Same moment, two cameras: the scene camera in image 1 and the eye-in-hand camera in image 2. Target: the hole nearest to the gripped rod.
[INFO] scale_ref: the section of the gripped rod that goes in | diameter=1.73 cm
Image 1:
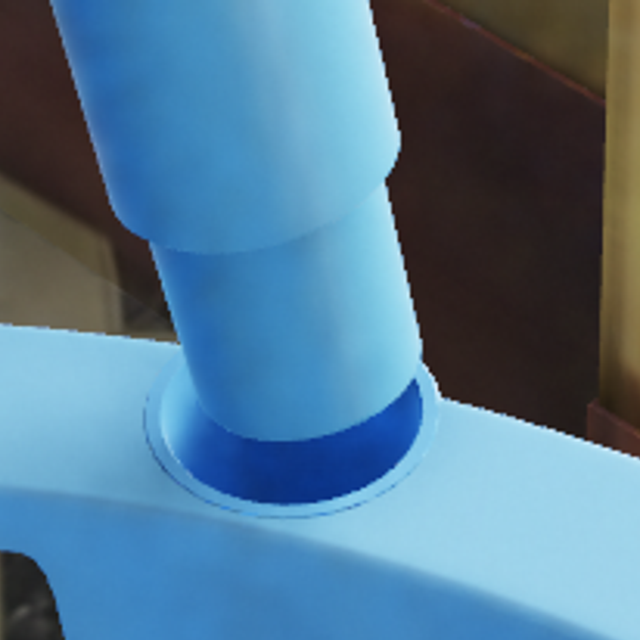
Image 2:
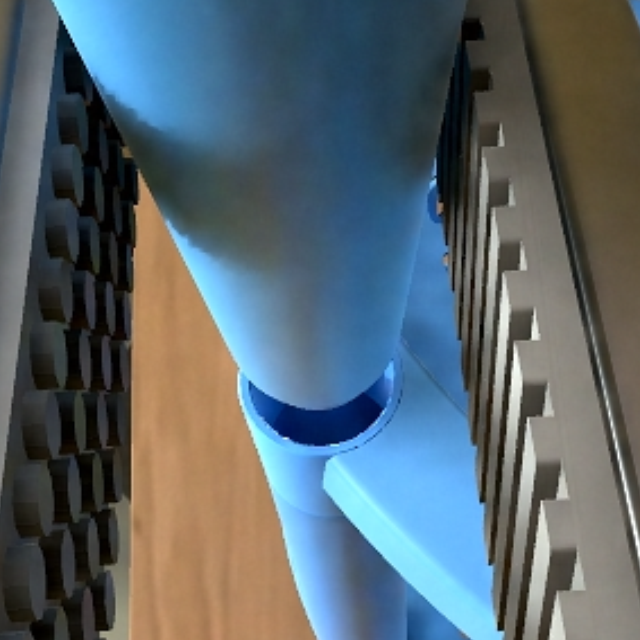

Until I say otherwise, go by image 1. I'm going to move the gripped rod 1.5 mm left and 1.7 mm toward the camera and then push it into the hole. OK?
Not yet. That move goes the wrong way. Swing the gripped rod's upper end 10° right and 10° toward the camera, pivoting on its bottom. Move the gripped rod 1.5 mm left and 1.7 mm away from the camera. Then push it straight in.
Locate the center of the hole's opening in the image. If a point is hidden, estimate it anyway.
[291, 410]
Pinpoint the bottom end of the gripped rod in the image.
[310, 374]
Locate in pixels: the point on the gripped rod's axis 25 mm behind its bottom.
[234, 89]
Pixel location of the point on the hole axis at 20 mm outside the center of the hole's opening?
[280, 213]
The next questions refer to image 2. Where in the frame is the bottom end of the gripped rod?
[317, 347]
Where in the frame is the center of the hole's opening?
[321, 378]
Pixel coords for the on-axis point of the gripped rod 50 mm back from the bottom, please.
[305, 259]
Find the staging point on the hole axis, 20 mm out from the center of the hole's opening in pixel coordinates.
[311, 316]
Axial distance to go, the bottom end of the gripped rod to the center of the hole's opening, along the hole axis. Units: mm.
5.4 mm
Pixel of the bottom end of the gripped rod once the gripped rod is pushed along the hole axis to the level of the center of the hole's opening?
[319, 362]
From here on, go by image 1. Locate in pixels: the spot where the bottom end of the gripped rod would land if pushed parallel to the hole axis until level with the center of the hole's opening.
[312, 425]
